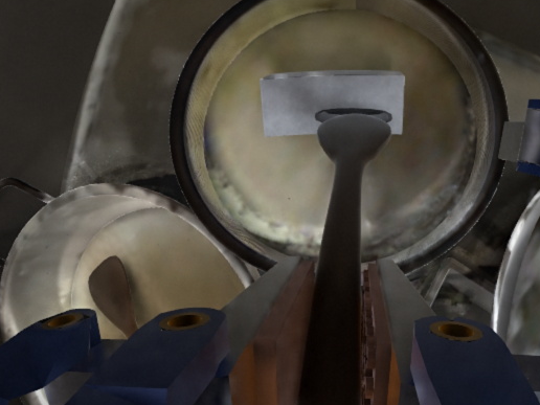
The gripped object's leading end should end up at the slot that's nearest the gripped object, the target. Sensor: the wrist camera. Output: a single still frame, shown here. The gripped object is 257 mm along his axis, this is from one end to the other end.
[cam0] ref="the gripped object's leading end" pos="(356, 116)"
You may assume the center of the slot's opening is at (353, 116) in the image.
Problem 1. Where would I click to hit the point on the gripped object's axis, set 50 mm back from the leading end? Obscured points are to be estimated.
(353, 145)

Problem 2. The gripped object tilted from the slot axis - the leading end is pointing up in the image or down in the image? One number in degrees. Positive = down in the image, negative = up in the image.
-5

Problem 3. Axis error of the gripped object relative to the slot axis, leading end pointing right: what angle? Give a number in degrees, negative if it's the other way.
1

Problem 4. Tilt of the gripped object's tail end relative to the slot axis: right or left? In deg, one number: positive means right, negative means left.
-1

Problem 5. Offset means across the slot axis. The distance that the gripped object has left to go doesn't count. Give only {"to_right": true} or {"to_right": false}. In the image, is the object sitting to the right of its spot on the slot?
{"to_right": true}

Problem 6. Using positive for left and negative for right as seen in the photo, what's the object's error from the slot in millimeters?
-1.6 mm

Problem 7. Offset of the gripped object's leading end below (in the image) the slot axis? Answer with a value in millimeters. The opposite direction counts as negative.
0.1

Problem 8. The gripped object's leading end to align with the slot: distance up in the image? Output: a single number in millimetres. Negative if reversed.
0.1

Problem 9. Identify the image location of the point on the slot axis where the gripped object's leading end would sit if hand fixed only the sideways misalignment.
(353, 116)

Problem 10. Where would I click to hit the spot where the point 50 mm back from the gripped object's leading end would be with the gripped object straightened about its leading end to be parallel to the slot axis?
(354, 136)

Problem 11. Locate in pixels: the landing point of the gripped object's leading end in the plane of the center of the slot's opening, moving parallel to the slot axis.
(356, 116)
